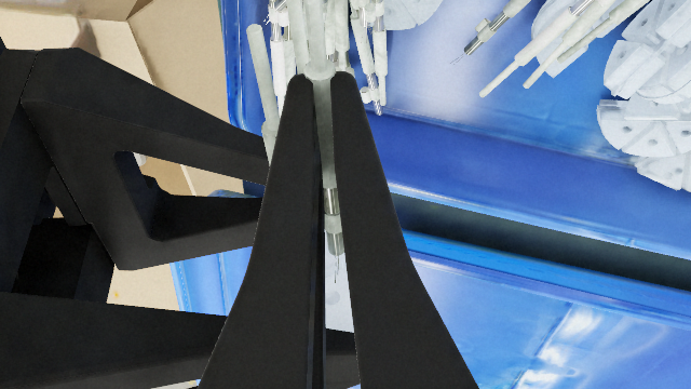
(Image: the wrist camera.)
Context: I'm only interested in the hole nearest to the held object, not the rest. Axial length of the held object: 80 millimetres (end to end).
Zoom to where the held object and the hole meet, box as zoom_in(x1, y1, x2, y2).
zoom_in(250, 180, 410, 340)
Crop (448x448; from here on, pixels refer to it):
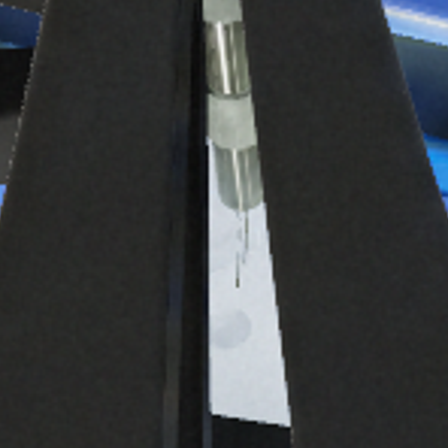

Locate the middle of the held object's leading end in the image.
[241, 275]

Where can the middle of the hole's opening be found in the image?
[227, 329]

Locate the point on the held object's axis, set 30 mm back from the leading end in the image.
[216, 30]

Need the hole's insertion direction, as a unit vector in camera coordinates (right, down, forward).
[0.07, 0.61, 0.79]

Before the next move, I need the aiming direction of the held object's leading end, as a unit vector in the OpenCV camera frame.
[0.04, 0.60, 0.80]

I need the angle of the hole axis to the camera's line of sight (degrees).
30.3 degrees

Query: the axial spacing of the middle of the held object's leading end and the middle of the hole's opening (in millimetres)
2.9 mm

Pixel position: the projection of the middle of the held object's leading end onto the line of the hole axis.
[223, 309]

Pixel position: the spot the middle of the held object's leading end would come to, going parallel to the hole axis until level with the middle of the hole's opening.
[244, 295]

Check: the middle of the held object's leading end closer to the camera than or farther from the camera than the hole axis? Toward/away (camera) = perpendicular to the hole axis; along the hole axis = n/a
Farther

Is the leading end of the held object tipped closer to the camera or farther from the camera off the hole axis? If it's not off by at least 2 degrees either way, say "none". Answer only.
none

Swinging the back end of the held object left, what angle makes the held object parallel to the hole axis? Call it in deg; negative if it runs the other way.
1.2
